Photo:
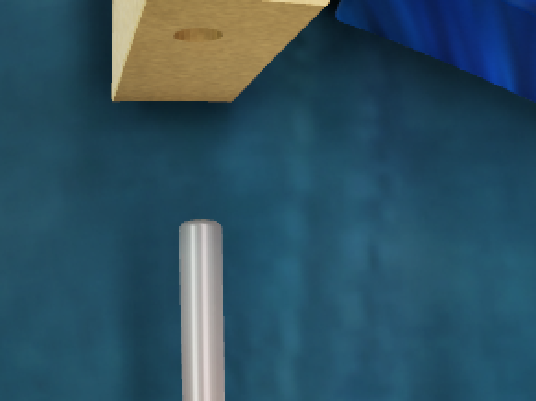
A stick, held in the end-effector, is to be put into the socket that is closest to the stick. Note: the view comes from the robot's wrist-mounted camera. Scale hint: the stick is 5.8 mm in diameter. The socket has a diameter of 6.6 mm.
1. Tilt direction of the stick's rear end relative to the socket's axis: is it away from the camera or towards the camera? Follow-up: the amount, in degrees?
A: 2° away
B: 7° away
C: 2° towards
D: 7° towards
D

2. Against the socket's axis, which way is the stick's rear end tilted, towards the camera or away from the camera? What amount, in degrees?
towards, 7°

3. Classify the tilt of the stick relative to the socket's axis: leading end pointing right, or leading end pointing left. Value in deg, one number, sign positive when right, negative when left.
0
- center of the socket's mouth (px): (198, 35)
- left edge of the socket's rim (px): (173, 35)
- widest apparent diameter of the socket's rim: 49 px
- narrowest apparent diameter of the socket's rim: 14 px
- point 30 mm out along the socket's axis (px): (198, 239)
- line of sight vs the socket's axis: 72°
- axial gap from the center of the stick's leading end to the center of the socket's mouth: 27 mm
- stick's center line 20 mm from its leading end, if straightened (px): (202, 362)
